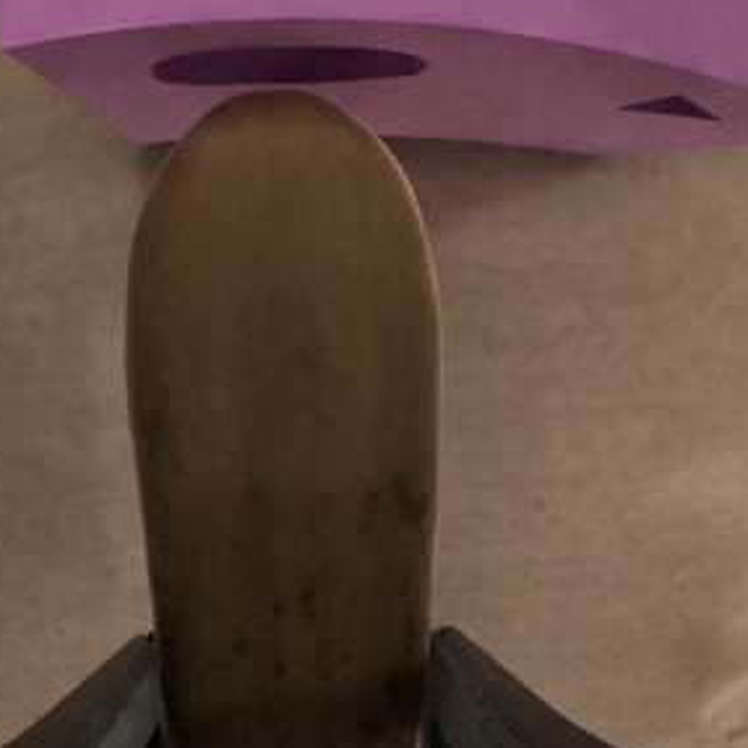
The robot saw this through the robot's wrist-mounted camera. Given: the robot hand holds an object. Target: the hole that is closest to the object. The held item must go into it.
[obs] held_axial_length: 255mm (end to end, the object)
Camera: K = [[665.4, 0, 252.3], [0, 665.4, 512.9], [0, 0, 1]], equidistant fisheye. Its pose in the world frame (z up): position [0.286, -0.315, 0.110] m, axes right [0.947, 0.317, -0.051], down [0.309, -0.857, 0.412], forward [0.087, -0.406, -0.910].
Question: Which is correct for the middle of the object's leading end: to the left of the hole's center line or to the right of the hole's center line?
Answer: left
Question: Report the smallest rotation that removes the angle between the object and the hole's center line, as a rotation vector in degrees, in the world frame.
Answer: [3, 1, 0]
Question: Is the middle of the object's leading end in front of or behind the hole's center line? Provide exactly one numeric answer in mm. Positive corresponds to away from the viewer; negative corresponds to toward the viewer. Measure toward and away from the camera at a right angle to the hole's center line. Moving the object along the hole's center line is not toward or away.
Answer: -1.9
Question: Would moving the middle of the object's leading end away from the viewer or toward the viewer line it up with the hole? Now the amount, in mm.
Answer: away, 1.9 mm
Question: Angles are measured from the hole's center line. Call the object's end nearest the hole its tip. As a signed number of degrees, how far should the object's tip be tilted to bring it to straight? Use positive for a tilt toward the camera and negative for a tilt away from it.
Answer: +3°
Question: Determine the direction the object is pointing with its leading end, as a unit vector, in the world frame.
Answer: [-0.36, 0.93, -0.06]
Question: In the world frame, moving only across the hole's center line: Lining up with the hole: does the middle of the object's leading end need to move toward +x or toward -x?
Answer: +x
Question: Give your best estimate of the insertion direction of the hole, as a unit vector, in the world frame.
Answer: [-0.36, 0.93, 0.00]
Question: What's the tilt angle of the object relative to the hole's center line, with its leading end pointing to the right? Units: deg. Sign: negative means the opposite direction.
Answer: 0
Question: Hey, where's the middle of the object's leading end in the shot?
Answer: (272, 90)
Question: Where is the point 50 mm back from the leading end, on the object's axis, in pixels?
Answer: (288, 496)
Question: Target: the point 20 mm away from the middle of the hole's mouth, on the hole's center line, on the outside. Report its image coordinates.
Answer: (295, 225)
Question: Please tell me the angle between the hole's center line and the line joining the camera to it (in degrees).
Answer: 76°
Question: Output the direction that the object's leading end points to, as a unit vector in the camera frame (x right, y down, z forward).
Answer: [-0.04, -0.93, -0.36]
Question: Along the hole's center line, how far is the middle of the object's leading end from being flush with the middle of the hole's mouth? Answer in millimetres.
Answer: 3.4 mm
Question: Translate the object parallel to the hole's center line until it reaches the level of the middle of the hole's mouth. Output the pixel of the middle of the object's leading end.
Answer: (271, 64)
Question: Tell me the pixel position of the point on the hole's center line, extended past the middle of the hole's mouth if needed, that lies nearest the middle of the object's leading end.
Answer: (290, 92)
